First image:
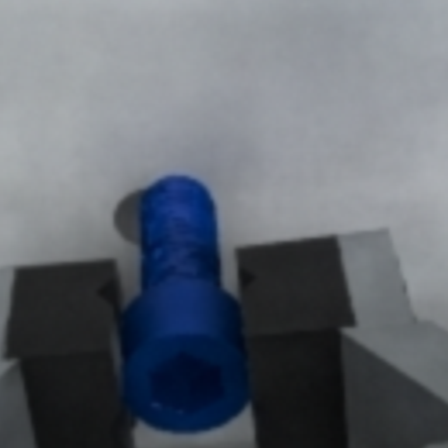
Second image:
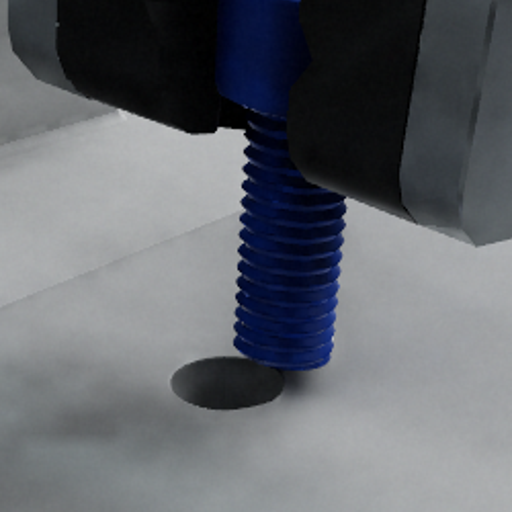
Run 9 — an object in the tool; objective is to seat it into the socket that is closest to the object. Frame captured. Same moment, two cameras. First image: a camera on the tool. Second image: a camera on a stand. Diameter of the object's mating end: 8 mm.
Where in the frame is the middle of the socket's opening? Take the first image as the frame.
(154, 219)

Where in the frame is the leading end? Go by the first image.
(177, 206)

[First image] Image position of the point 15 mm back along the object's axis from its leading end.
(182, 294)

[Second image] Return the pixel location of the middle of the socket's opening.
(227, 381)

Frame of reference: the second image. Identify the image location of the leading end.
(283, 351)

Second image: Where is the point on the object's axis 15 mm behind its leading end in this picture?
(296, 171)

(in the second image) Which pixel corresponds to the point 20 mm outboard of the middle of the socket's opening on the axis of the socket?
(215, 139)

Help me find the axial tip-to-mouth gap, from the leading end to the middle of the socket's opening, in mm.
2

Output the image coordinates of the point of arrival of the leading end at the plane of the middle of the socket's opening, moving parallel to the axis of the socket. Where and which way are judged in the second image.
(283, 376)

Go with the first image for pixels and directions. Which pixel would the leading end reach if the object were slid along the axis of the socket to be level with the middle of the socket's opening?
(176, 192)

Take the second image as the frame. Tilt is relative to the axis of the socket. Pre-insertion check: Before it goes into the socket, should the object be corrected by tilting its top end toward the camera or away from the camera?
Its top end should be tilted 4° toward the camera.

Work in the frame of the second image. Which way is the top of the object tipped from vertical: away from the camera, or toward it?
away

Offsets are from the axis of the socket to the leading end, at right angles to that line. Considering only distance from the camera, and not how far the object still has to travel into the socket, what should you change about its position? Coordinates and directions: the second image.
Move it closer to the camera

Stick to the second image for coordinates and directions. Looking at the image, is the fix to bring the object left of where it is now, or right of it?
The fix is to bring it left.

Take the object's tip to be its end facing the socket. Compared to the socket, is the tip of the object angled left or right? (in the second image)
Left.
